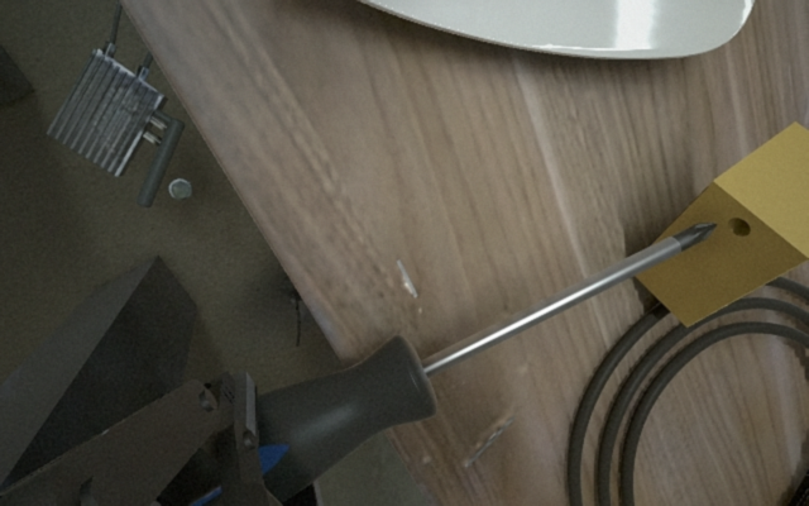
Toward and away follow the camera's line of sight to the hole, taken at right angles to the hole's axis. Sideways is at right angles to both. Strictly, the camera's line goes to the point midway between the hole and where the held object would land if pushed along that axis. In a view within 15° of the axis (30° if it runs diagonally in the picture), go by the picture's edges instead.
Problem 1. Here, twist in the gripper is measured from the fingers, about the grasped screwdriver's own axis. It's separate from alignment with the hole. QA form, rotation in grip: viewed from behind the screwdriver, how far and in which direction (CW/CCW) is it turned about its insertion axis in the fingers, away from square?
19° CW
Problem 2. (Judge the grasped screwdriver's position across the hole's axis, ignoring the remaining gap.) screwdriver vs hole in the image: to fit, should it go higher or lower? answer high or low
low
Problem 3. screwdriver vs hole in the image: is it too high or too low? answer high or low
high
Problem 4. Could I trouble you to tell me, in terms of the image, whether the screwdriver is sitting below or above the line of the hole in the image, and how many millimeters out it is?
Above, 4.9 mm
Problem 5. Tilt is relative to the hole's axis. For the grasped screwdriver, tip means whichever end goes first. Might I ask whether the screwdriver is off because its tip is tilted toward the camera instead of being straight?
Yes
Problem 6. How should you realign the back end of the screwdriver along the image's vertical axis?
Tilt it down
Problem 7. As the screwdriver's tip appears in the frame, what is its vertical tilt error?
Tip tilted down
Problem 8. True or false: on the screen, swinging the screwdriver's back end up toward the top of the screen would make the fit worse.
True
